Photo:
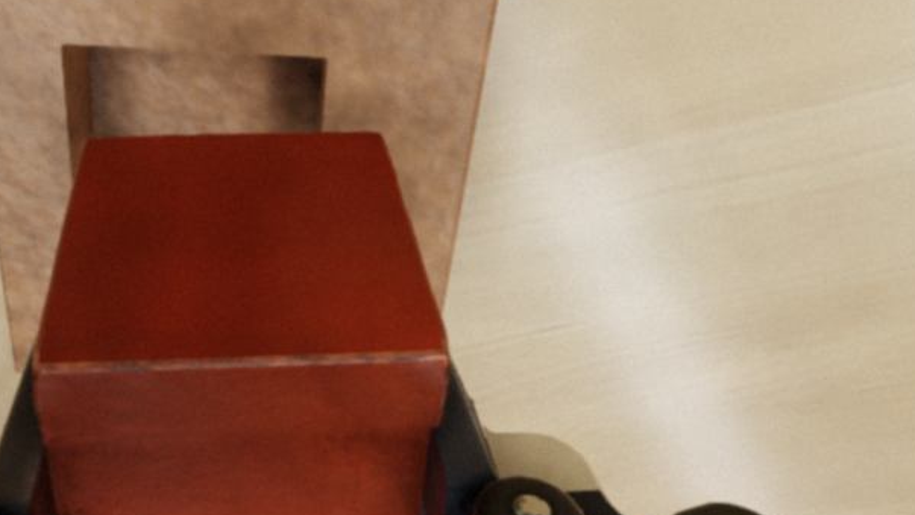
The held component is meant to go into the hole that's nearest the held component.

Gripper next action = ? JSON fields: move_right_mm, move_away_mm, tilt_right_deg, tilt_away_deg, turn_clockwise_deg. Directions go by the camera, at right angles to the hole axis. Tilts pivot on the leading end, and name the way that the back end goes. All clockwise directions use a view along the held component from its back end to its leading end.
{"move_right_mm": -10.9, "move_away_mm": -0.3, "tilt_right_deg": -6, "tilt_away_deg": 0, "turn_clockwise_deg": 2}
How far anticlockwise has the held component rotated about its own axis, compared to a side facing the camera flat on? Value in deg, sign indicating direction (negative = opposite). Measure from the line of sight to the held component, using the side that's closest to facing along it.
-0.2
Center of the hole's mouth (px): [194, 162]
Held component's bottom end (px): [235, 247]
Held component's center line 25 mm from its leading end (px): [237, 350]
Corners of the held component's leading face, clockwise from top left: [81, 134], [383, 128], [365, 343], [107, 351]
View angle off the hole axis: 34.0°
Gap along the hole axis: 24.6 mm
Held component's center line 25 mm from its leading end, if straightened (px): [222, 349]
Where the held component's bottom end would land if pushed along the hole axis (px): [245, 172]
